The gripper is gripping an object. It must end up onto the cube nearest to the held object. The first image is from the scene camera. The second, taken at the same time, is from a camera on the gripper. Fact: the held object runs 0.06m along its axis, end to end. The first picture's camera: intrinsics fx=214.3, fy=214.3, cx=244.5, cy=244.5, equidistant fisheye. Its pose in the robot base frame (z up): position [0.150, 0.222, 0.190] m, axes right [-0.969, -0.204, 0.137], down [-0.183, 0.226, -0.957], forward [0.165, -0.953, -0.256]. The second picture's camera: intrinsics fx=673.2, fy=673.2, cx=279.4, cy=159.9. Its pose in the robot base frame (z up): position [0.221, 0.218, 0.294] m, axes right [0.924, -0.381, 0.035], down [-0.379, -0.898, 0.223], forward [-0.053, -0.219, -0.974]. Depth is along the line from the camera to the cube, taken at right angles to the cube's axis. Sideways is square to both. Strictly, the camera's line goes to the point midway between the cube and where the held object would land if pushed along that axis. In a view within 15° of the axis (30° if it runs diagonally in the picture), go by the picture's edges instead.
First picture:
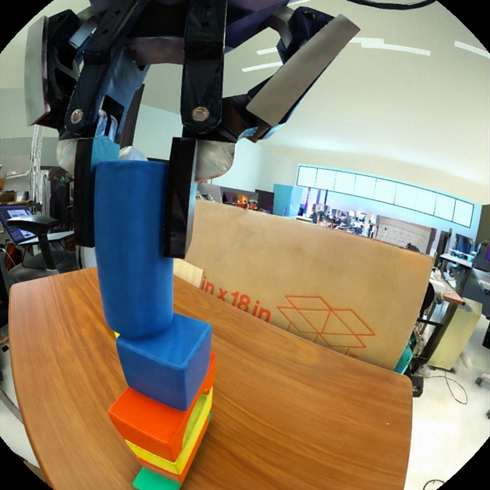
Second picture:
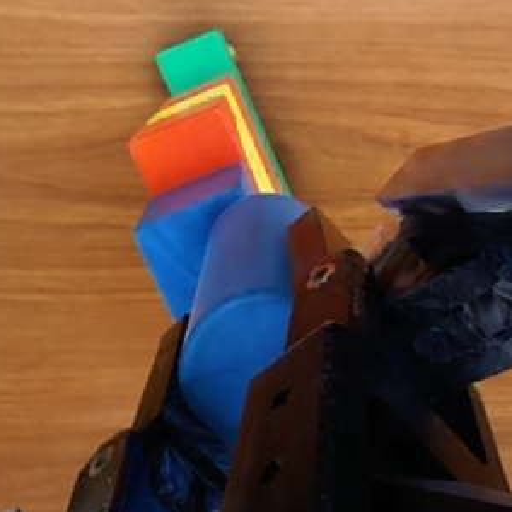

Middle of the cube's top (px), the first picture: (165, 331)
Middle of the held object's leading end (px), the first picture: (139, 315)
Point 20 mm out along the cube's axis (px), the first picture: (163, 286)
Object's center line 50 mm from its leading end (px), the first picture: (135, 192)
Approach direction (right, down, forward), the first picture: [-0.14, 0.96, 0.26]
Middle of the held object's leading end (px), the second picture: (267, 250)
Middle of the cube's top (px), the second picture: (208, 261)
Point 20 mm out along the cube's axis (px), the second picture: (202, 294)
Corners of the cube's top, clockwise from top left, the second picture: (128, 232), (240, 186), (285, 289), (178, 332)
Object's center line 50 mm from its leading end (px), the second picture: (267, 346)
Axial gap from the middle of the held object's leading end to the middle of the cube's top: 0.7 mm
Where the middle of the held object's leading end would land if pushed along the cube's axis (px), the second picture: (267, 249)
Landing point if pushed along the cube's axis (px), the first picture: (139, 316)

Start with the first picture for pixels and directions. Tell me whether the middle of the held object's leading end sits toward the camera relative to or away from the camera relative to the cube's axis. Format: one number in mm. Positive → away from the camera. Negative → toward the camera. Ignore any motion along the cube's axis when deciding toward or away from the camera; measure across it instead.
11.1

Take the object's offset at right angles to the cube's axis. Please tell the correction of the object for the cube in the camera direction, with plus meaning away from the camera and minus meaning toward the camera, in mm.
-11.1 mm

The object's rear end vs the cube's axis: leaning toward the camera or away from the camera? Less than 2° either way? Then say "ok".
ok

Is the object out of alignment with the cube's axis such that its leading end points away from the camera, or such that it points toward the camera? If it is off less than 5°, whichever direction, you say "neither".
neither

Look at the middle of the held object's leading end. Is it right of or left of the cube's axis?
Left

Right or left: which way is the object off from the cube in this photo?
It's off to the left.

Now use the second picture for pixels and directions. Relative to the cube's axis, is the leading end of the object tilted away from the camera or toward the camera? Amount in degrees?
Away, 1°

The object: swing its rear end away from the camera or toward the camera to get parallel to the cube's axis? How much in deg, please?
Away, 1°

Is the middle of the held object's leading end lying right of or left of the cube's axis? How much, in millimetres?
Right, 14.5 mm

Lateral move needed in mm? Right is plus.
-14.5 mm
